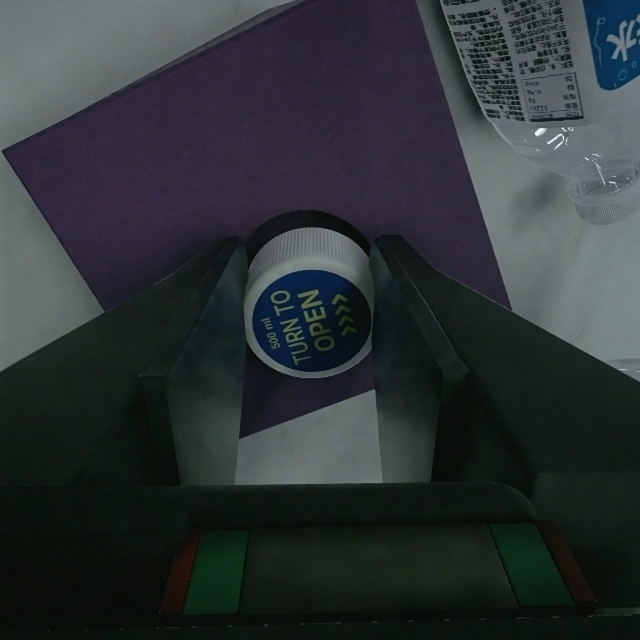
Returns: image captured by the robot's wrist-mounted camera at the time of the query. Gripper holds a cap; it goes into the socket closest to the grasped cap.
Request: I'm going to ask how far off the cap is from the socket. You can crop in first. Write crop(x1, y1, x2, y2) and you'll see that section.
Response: crop(180, 150, 450, 420)
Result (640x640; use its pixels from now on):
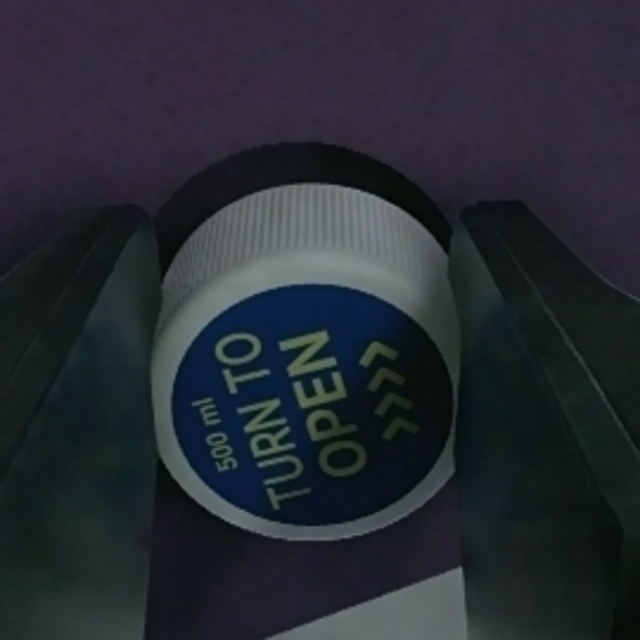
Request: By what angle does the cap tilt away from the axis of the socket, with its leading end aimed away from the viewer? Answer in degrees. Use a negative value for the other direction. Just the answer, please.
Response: -6
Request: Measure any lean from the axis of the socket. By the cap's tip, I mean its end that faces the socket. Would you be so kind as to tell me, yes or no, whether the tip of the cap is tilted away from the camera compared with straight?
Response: No
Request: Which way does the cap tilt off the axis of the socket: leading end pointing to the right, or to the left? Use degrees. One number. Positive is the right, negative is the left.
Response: -1
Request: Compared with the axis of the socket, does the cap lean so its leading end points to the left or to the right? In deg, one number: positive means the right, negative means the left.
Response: -1
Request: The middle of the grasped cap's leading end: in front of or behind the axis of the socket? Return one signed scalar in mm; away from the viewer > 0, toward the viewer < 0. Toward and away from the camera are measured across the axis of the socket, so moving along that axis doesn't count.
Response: +0.2
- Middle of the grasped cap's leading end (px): [311, 328]
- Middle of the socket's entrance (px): [300, 311]
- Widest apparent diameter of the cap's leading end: 308 px
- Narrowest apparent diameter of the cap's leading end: 273 px
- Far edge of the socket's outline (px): [297, 463]
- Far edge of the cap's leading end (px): [308, 457]
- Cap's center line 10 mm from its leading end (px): [312, 378]
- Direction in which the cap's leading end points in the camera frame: [-0.02, -0.51, 0.86]
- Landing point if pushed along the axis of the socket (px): [311, 313]
